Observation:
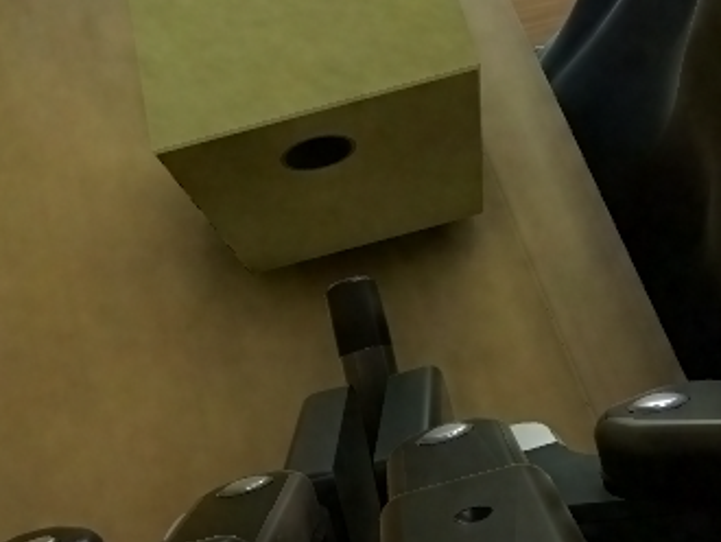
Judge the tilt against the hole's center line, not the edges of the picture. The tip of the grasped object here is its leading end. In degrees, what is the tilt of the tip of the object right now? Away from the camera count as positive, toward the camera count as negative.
-6°

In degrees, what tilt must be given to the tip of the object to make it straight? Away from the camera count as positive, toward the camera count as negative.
+6°
